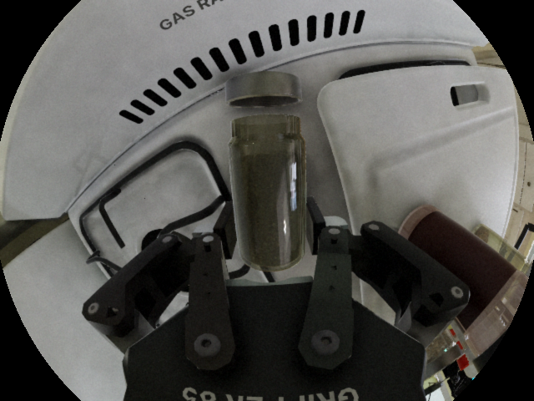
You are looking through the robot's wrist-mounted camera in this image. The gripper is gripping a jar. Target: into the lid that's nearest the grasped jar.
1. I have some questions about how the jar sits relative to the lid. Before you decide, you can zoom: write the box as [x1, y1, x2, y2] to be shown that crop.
[190, 20, 420, 250]
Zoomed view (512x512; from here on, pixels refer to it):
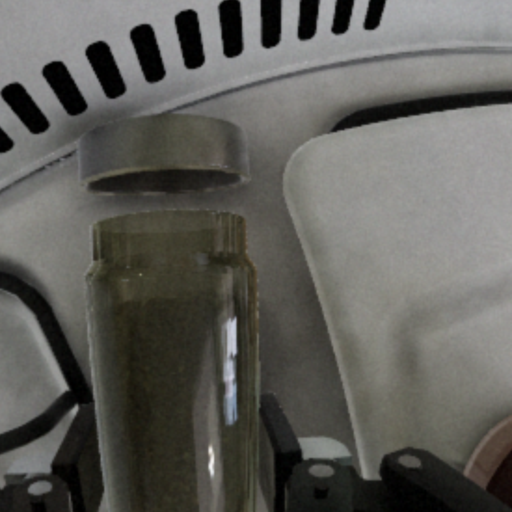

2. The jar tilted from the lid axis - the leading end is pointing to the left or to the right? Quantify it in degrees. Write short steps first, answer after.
Leading end at [167, 222]
50 mm back along its center line: [176, 407]
If it were straight, that would be at [177, 401]
The difference has a component of 0.9 px to the left
At about 3.56 px/mm, that's 0.9 / 3.56 = 0.3 mm
Its back end leans asin(0.3 / 50) = 0° that way
Answer: 0°

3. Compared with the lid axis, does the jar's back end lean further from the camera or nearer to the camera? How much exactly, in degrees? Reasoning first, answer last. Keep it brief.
If it were straight, the jar would be seen about 86° from end-on
It's seen about 81° from end-on
Its back end leans 86 - 81 = 5° nearer to the camera, so its leading end points further from the camera
Answer: nearer, 5°

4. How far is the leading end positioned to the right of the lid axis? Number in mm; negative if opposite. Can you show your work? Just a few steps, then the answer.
Leading end at [167, 222], lid at [163, 183]
Gap along the axis ≈ 11.1 mm
Pushed straight in, it lands at [165, 181]
Its miss has a component of 1.5 px to the right
Scale that way ≈ 3.81 px/mm
Offset = 1.5 / 3.81 = 0.4 mm
Answer: 0.4
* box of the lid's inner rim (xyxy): [87, 169, 241, 194]
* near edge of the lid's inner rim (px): [162, 169]
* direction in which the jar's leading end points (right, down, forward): [-0.05, -0.96, -0.27]
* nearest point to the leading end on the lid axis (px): [166, 223]
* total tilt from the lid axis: 5°
